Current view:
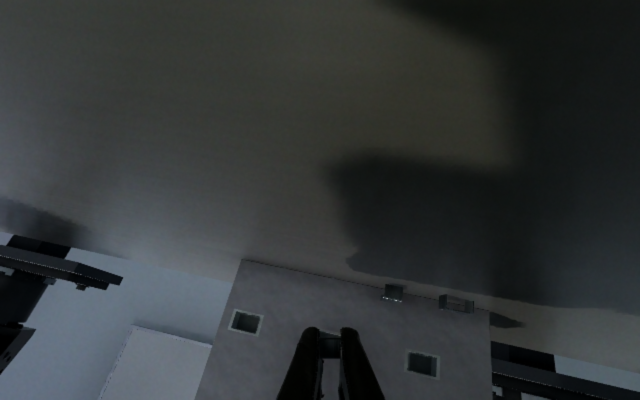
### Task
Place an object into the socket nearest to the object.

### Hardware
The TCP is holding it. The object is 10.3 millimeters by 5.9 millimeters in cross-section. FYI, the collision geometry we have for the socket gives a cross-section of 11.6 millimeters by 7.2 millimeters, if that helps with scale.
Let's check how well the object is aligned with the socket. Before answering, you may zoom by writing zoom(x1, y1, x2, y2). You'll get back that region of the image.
zoom(280, 290, 380, 390)
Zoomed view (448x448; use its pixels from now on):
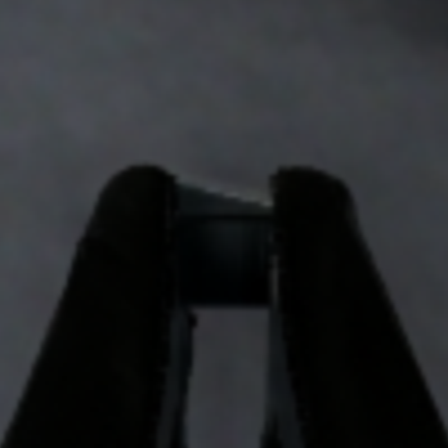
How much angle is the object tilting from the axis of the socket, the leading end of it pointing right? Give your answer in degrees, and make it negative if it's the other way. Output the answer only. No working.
-1.2
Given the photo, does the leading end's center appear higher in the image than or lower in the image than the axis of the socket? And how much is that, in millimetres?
2 mm lower
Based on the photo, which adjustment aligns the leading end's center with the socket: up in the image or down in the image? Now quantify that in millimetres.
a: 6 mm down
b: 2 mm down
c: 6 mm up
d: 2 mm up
d
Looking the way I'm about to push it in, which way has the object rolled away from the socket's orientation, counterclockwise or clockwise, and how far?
Counterclockwise, 12.0°.
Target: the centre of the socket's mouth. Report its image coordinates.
(226, 234)
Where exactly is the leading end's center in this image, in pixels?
(222, 255)
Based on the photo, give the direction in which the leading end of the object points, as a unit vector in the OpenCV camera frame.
[0.02, 0.38, 0.93]
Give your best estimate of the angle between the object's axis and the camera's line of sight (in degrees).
4.3
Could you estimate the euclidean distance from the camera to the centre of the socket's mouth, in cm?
14.1 cm
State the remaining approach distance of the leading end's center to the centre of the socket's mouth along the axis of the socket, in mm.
Can't tell exactly from nearly end-on: about 22 to 37 mm. A look from the side would settle it.
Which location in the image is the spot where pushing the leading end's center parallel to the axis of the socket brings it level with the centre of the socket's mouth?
(224, 255)
